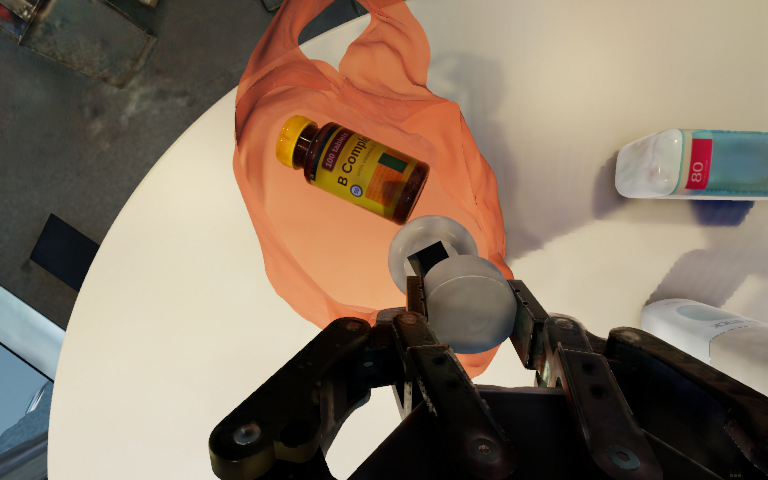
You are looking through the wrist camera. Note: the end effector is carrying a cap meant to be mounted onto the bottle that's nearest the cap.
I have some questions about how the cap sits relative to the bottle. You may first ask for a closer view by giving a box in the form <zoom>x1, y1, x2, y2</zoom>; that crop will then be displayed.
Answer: <zoom>360, 210, 530, 380</zoom>
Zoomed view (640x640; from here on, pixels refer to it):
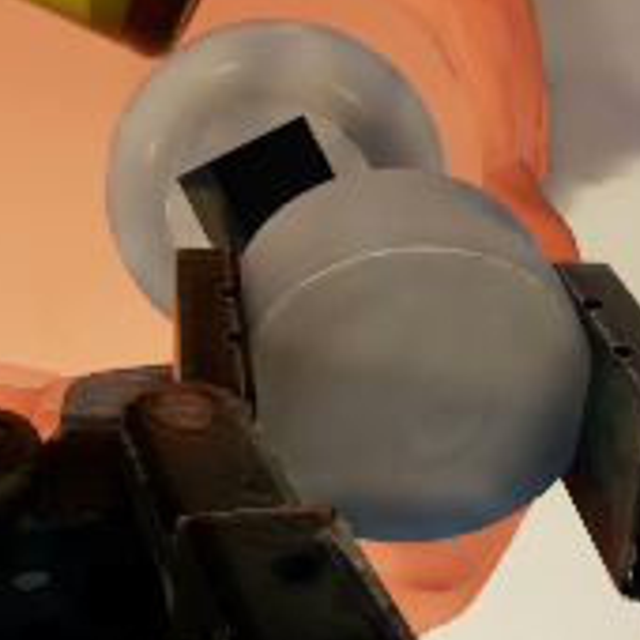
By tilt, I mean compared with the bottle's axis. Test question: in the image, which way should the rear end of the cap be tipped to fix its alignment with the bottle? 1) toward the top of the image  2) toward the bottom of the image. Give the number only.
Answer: 1
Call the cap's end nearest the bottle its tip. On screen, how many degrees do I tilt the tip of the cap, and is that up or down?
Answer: 22°, down
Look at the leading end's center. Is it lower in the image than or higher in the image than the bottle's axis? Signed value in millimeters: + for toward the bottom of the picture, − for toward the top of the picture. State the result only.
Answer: 6.9
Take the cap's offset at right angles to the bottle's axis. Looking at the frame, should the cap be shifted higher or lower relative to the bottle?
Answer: Higher
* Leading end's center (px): x=387, y=308
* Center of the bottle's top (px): x=271, y=209
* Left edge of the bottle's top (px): x=165, y=207
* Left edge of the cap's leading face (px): x=228, y=310
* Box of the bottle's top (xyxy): [166, 104, 379, 313]
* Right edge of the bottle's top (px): x=380, y=211
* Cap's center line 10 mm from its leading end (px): x=399, y=357
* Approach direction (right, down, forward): [0.14, -0.06, 0.99]
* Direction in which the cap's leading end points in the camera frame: [0.05, -0.43, 0.90]
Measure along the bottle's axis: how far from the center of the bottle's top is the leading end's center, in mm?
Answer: Unclear from nearly end-on: roughly 29 to 50 mm. A side view would help.
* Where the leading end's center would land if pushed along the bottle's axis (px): x=369, y=258
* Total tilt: 22°
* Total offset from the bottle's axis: 15.8 mm
